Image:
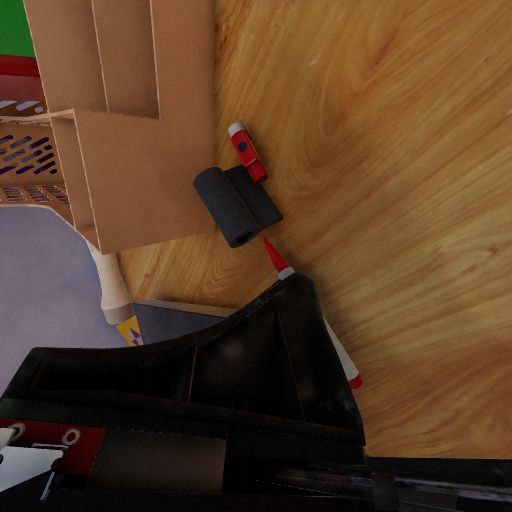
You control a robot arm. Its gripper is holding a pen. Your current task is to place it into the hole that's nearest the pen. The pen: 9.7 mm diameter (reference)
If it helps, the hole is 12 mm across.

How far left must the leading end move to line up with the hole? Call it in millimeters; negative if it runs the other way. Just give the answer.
10

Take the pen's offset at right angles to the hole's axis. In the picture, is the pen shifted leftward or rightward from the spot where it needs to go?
It's shifted rightward.

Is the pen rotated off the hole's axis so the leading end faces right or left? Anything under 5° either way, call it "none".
none

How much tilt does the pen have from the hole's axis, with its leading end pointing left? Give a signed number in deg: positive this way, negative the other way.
-0.9

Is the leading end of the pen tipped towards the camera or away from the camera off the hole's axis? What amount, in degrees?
away, 1.8°

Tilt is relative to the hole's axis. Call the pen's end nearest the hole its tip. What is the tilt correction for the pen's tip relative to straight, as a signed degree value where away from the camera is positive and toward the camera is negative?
-1.8°

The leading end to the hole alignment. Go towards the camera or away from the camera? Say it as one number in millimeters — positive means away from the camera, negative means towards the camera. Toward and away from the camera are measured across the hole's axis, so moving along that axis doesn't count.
-4

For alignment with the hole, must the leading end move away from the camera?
no

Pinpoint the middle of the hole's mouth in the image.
(245, 237)

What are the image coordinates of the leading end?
(264, 238)

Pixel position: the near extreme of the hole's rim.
(243, 235)

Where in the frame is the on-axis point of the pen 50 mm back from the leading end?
(308, 308)

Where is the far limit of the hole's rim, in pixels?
(247, 240)

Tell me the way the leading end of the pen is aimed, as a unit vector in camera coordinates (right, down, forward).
[-0.50, -0.82, 0.27]

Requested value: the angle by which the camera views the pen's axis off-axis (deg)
71.8°

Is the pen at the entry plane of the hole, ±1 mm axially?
no

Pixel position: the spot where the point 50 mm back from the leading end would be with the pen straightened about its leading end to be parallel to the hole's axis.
(309, 308)

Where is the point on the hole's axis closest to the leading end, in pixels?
(250, 245)

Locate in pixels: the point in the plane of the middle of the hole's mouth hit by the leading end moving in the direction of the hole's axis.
(259, 231)
